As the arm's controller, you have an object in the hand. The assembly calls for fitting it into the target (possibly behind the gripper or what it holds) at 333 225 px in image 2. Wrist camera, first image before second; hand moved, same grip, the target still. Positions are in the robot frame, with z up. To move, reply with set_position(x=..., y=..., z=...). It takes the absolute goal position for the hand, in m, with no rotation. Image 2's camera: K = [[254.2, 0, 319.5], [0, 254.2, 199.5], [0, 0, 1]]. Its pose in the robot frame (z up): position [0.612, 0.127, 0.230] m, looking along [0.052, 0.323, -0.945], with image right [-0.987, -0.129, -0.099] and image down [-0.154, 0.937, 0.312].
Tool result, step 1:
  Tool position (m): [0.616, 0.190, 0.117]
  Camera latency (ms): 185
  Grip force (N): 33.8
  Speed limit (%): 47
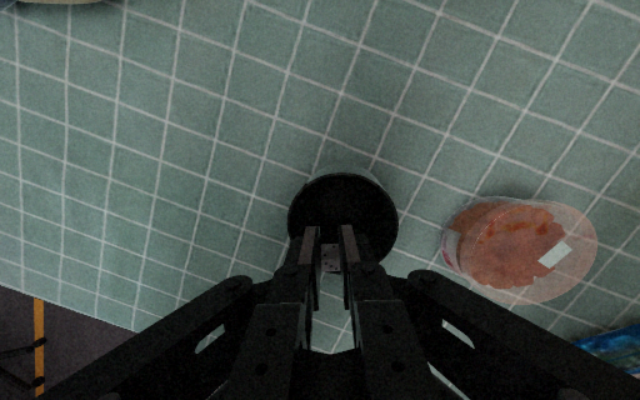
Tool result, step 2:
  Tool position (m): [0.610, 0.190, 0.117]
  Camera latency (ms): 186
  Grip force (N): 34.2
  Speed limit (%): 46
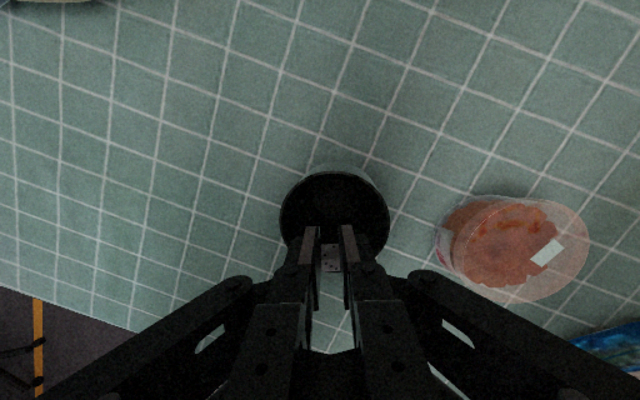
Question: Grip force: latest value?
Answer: 34.2 N

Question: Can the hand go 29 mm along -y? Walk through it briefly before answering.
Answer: Now at [0.610, 0.190, 0.117]
Move by [0.000, -0.029, 0.000]
x: 0.610 + 0.000 = 0.610
y: 0.190 - 0.029 = 0.161
z: 0.117 + 0.000 = 0.117
Answer: set_position(x=0.610, y=0.161, z=0.117)

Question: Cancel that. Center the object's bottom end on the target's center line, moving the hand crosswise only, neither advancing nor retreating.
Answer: set_position(x=0.610, y=0.190, z=0.117)
